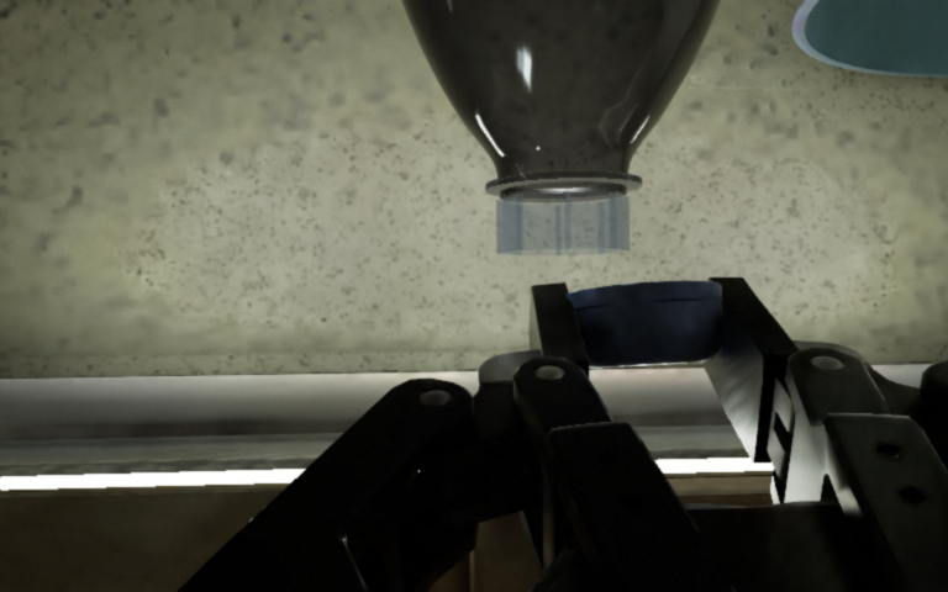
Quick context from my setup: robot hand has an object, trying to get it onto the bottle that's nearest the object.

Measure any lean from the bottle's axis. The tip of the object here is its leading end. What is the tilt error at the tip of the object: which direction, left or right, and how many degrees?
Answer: Left, 3.8°

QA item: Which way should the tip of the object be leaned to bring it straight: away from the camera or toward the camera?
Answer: The tip should be leaned 5.3° toward the camera.

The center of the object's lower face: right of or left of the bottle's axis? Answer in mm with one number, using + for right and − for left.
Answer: 15

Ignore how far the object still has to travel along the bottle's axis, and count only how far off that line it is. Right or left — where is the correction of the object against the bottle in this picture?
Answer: Left

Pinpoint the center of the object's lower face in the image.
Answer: [639, 290]

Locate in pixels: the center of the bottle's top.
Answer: [563, 253]

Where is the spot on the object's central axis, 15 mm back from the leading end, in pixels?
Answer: [645, 364]

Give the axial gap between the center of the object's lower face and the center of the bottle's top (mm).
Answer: 8 mm

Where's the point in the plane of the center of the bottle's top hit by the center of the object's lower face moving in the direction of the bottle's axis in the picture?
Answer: [639, 252]
